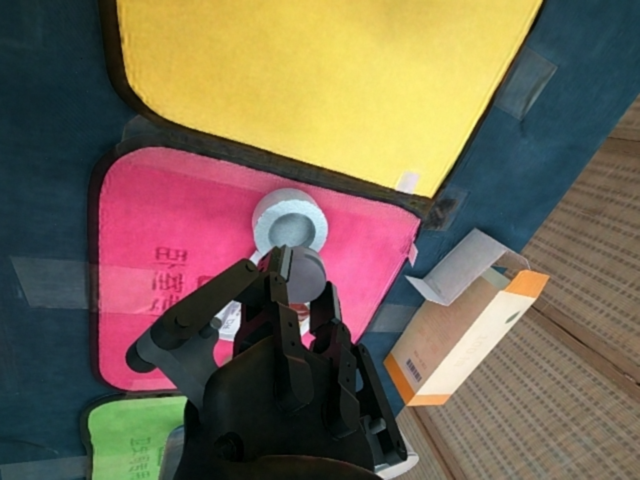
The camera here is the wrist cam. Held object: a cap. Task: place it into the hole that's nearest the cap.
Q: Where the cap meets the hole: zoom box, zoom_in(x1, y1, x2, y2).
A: zoom_in(230, 210, 350, 330)
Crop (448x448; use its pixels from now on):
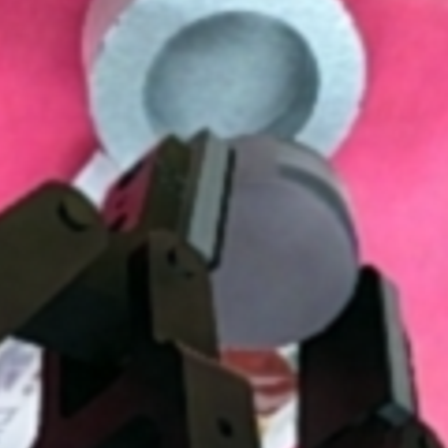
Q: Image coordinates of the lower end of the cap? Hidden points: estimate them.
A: (256, 217)
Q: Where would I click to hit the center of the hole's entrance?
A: (233, 92)
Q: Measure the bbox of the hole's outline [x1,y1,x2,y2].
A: [143, 10, 319, 168]
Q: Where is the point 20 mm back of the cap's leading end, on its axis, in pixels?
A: (260, 271)
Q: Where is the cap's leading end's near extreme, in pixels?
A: (227, 136)
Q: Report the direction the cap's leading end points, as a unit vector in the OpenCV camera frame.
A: [-0.11, -0.41, 0.91]
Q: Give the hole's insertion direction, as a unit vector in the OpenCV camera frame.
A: [-0.27, -0.49, 0.83]
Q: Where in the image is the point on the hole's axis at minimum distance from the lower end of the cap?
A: (261, 165)
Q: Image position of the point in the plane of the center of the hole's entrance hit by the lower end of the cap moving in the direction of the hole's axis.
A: (229, 141)
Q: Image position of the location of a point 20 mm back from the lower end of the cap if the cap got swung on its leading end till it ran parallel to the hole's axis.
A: (278, 279)
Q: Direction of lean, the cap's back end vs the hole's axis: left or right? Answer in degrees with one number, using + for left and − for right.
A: 8
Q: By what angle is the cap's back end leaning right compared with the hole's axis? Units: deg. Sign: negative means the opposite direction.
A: -8
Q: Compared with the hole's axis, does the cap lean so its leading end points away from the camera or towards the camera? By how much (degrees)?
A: Away, 9°
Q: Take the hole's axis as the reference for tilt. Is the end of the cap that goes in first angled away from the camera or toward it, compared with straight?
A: away
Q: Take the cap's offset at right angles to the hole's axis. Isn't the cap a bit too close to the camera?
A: No
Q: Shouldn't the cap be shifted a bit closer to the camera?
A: Yes
